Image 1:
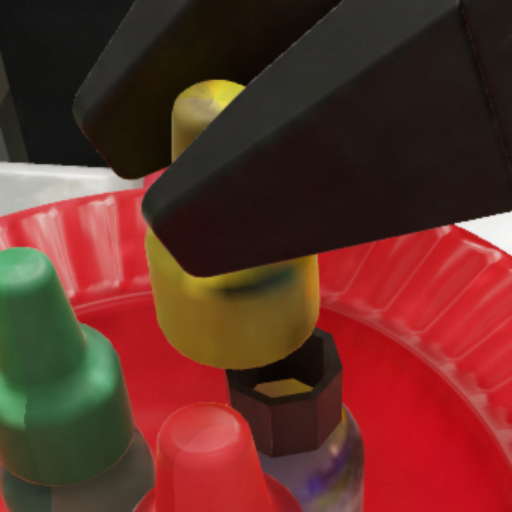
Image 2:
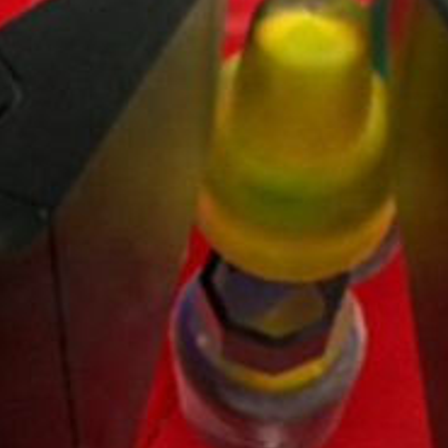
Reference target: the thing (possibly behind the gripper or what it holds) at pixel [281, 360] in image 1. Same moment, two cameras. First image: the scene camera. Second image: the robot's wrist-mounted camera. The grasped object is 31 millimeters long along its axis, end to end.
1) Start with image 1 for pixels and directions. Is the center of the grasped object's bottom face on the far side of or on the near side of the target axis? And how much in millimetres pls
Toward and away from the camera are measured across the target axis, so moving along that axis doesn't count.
1.6 mm to the near side

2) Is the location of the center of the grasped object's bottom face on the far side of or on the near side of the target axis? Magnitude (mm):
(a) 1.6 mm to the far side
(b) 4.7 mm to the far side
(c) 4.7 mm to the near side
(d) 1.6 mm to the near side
d

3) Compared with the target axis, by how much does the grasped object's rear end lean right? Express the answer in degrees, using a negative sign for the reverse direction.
-0.3

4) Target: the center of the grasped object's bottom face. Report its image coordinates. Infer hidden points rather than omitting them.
(238, 311)

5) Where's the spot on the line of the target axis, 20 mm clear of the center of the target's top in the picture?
(276, 245)

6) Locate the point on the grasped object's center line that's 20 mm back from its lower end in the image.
(226, 182)

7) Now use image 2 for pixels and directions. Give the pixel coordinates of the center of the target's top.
(275, 277)

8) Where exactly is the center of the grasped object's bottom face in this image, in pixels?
(290, 192)

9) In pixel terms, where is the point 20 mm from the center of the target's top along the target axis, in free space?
(285, 201)

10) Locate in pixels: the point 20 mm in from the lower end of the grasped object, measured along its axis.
(303, 91)

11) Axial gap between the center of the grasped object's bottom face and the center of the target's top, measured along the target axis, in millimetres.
10.9 mm

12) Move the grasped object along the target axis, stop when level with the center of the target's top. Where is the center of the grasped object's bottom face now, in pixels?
(284, 233)

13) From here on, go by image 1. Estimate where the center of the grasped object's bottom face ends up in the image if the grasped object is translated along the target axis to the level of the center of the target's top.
(243, 370)

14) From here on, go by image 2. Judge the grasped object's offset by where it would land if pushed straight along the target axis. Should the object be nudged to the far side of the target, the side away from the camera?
No

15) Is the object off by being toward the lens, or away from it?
Away from the lens, 5.4 mm.
